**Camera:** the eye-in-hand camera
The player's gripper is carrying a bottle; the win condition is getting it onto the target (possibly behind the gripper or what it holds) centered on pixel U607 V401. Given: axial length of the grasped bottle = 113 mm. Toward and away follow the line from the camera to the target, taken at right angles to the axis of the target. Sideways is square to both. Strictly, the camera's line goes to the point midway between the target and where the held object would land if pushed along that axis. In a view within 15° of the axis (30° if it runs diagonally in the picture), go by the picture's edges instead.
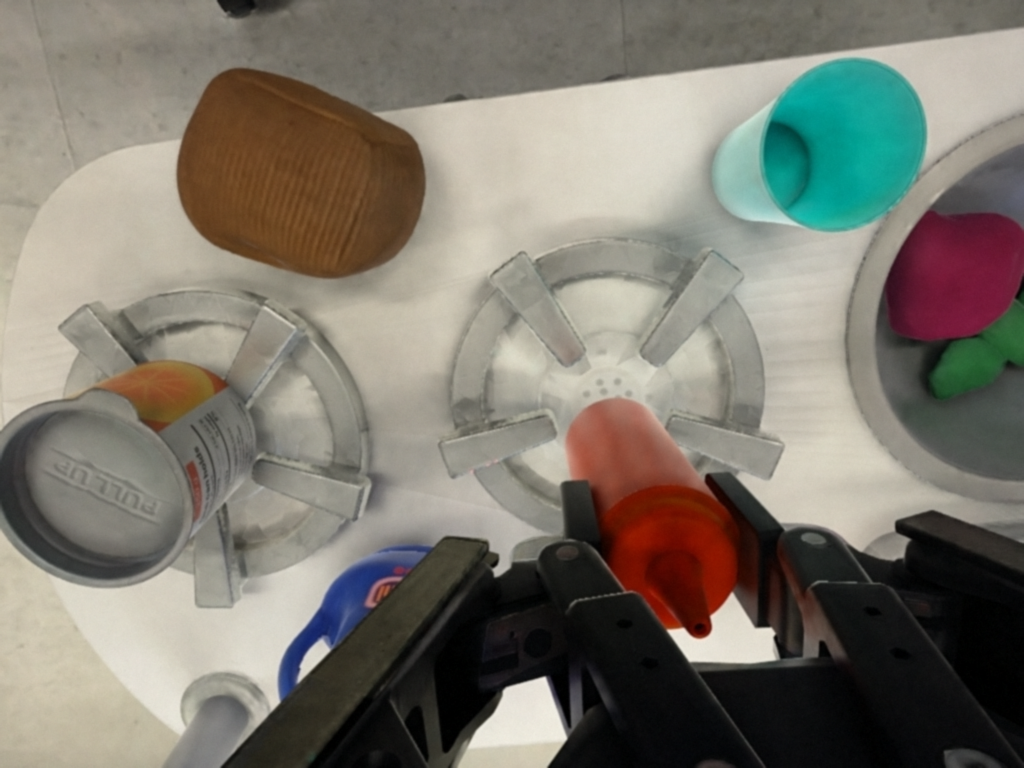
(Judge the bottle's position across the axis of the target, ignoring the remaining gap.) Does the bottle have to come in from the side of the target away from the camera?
Yes

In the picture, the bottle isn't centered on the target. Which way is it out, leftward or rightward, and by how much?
Leftward, 5 mm

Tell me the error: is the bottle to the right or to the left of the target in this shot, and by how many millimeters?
To the left, 5 millimeters
